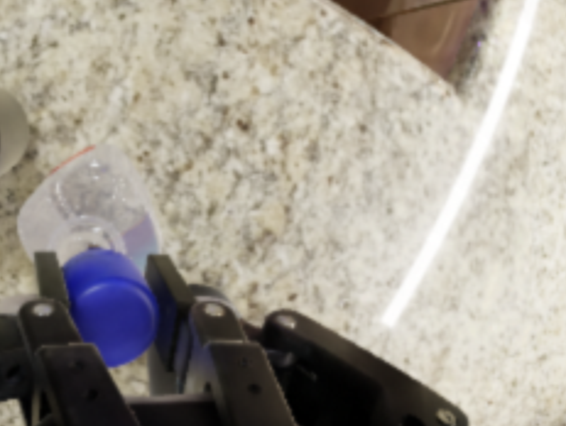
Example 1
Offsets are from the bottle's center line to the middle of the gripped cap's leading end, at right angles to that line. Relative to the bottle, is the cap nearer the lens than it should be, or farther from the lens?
Nearer

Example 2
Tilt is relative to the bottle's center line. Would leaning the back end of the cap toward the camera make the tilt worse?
No

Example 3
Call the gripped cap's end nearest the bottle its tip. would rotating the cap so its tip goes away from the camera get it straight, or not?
yes

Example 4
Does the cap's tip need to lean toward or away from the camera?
It needs to lean away from the camera.

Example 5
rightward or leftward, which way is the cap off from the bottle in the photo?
rightward

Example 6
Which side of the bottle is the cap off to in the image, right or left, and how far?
Right, 6 mm

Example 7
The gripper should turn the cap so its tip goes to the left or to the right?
So the tip goes to the right.

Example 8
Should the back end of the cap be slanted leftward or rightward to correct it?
It should be slanted leftward.
